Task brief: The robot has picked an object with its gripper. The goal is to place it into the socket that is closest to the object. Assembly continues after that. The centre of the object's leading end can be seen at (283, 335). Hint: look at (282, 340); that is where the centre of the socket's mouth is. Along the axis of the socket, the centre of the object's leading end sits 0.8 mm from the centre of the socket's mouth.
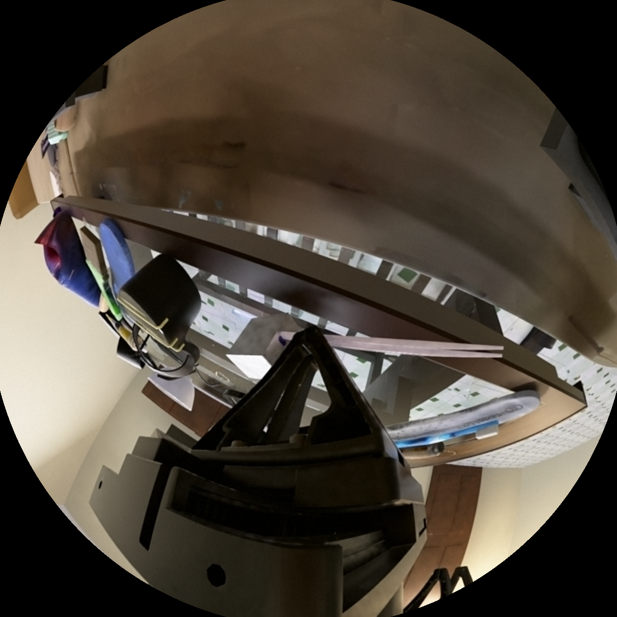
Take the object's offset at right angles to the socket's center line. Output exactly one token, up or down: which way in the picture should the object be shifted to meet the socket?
down
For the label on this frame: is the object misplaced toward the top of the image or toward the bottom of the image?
Top
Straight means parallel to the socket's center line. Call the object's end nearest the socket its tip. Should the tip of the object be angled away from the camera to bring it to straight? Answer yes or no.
no
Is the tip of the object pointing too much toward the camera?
No
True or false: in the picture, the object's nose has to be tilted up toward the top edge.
False
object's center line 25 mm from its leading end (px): (313, 338)
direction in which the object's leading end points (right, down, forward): [-0.70, 0.02, 0.71]
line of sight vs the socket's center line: 48°
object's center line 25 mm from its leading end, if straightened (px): (318, 332)
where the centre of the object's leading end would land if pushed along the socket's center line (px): (282, 335)
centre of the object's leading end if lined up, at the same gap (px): (283, 340)
